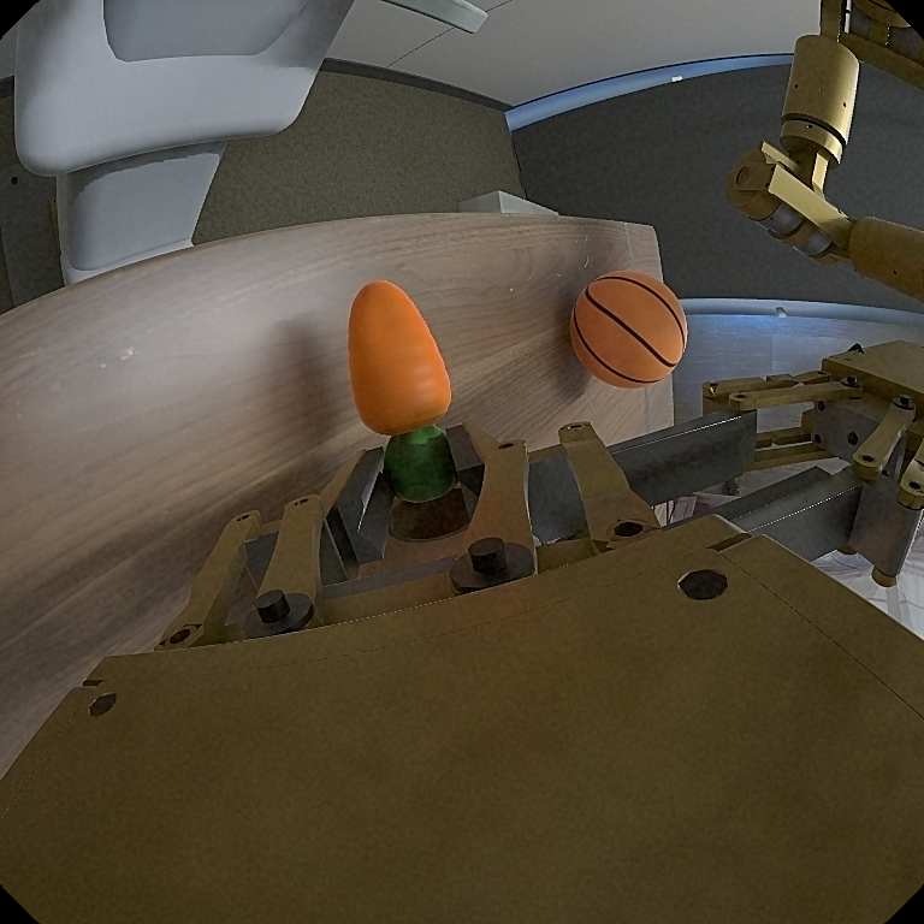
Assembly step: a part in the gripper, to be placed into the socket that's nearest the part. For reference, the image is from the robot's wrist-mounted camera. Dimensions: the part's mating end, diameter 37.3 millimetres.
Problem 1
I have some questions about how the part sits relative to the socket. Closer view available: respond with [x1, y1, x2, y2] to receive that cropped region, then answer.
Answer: [170, 180, 640, 650]
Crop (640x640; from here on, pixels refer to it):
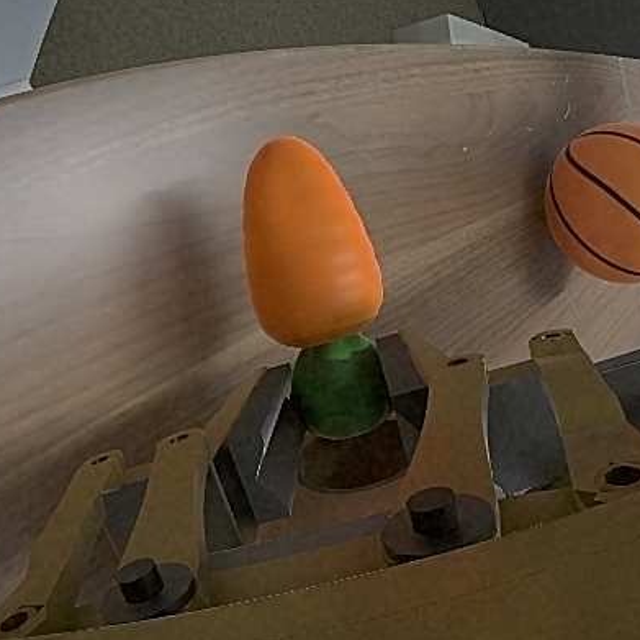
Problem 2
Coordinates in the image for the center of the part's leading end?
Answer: (355, 433)
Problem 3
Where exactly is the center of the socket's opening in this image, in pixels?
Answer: (361, 451)
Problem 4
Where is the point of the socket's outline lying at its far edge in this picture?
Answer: (353, 424)
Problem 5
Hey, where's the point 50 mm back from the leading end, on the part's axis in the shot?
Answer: (313, 277)
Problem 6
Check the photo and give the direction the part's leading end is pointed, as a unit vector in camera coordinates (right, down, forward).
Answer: [0.24, 0.95, 0.18]
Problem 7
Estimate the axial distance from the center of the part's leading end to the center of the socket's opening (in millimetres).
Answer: 2.8 mm
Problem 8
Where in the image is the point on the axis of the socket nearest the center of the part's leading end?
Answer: (359, 443)
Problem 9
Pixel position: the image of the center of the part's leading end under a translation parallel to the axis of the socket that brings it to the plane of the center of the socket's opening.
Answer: (357, 440)
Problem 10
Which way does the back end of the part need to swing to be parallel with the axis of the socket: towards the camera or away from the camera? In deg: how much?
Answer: Towards, 13°
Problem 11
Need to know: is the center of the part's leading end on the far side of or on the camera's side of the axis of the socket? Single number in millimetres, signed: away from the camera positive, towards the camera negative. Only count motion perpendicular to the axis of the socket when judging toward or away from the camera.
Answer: +7.4
